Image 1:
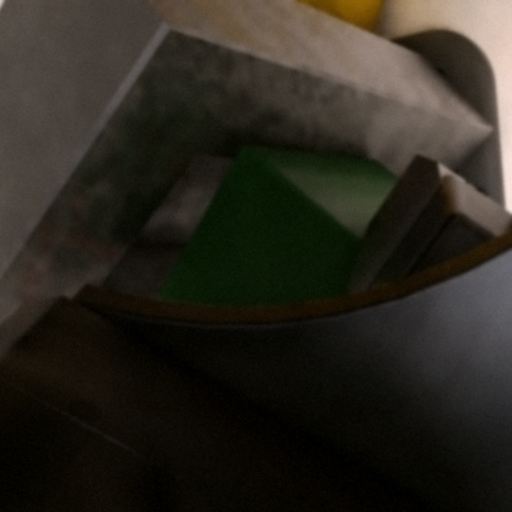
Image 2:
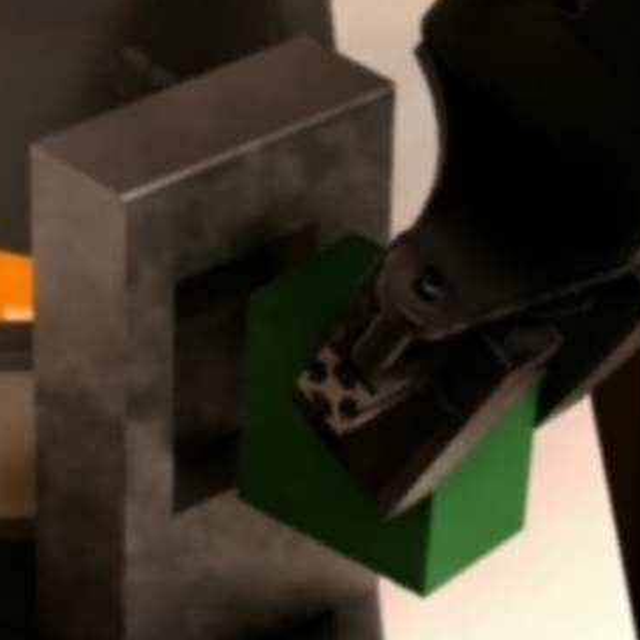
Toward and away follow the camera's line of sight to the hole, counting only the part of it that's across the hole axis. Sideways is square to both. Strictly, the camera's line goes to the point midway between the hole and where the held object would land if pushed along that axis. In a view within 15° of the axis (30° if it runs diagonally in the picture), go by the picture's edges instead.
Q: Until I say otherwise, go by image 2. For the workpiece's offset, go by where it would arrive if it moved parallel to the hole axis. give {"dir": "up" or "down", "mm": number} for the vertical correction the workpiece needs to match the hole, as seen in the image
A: {"dir": "down", "mm": 4.6}

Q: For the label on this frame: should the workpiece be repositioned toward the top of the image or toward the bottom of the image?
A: Bottom

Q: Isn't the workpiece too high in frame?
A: Yes

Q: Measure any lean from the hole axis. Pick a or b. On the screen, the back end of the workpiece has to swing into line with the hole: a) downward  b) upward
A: a

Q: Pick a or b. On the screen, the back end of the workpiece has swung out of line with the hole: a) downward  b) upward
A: b

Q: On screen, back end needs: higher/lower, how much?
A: Lower, 4°

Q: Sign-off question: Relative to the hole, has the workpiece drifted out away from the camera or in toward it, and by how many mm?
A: Out away from the camera, 5.3 mm

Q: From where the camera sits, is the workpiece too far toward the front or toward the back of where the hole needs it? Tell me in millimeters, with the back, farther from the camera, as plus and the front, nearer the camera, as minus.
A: +5.3 mm

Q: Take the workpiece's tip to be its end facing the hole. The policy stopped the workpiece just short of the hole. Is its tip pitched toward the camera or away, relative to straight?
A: Its tip is pitched toward the camera.
